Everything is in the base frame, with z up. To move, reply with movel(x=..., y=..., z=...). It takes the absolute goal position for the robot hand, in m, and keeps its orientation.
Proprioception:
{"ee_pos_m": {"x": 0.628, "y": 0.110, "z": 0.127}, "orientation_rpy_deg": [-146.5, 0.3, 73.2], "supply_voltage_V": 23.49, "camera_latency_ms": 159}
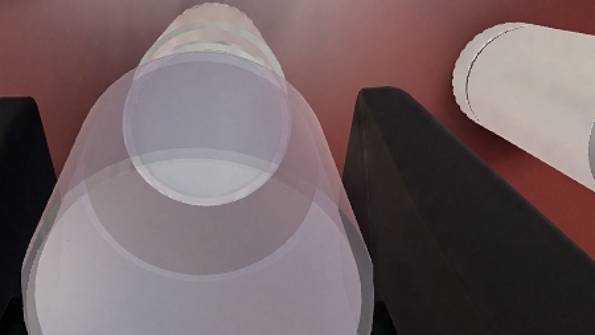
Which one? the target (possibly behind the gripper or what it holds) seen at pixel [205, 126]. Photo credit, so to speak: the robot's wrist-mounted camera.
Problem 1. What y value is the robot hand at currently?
0.110
